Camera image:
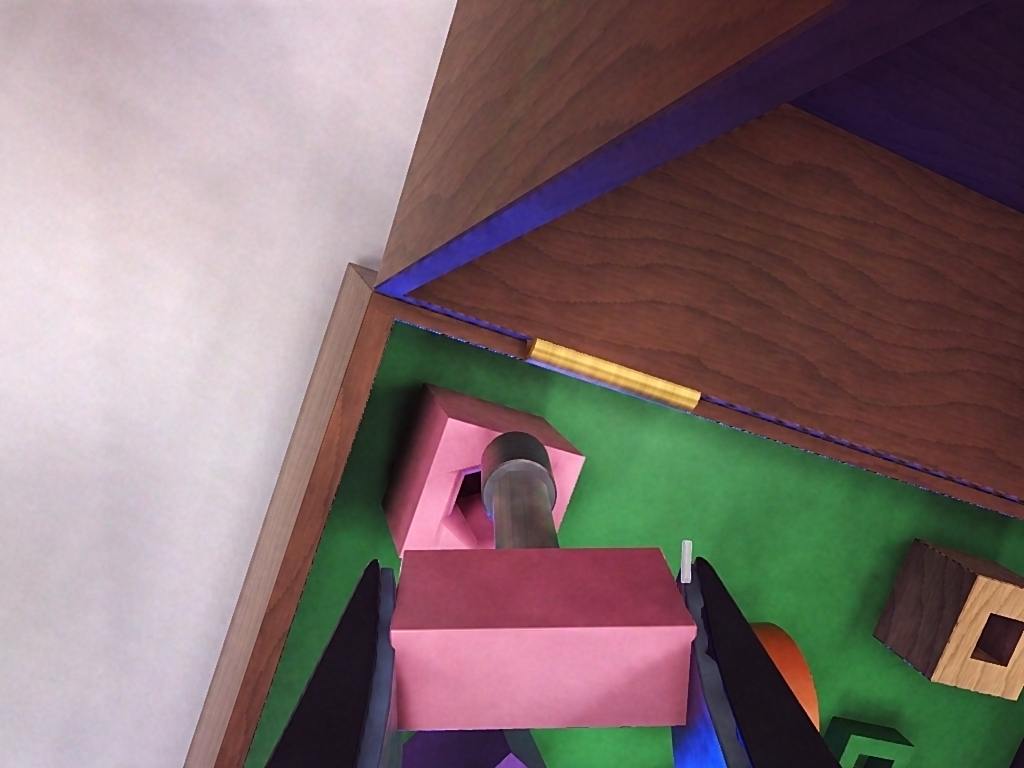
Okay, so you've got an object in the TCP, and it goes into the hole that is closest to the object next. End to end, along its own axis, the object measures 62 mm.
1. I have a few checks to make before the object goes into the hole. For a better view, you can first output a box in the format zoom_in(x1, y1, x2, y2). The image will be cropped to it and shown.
zoom_in(380, 260, 700, 580)
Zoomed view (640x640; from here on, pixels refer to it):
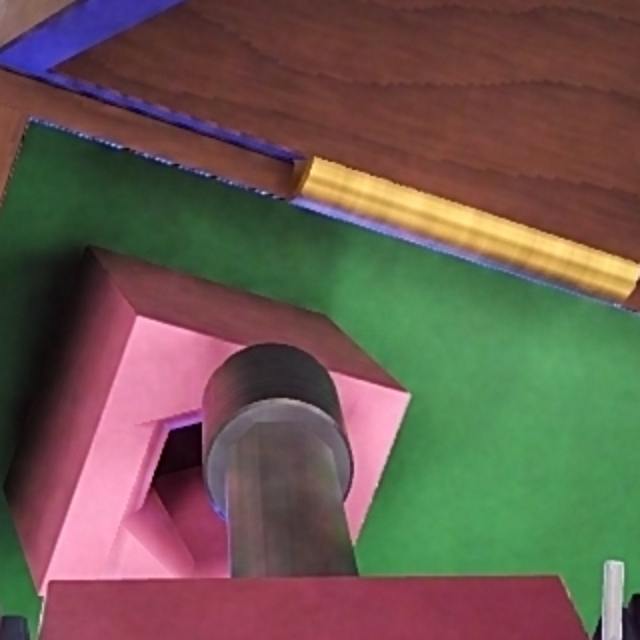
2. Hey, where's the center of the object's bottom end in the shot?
[270, 407]
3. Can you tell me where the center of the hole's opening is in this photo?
[227, 495]
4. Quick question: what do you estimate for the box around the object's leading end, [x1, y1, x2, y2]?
[201, 341, 339, 471]
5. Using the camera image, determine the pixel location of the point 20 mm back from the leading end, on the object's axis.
[282, 502]
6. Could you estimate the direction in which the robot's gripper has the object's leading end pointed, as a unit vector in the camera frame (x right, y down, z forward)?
[-0.04, -0.26, 0.97]
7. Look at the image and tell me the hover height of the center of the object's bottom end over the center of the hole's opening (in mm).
5 mm
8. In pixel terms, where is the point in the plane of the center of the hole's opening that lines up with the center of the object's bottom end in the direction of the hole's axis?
[255, 389]
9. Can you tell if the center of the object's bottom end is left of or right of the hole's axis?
Right
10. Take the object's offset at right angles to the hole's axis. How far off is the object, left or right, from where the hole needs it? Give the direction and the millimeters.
2 mm right
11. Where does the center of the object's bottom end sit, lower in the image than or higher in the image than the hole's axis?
Higher
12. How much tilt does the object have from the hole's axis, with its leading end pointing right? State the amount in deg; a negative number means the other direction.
12
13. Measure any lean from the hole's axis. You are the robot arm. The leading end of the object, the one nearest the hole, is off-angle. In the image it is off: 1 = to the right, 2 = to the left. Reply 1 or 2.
1
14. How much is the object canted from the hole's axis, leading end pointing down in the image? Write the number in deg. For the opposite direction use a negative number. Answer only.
-1
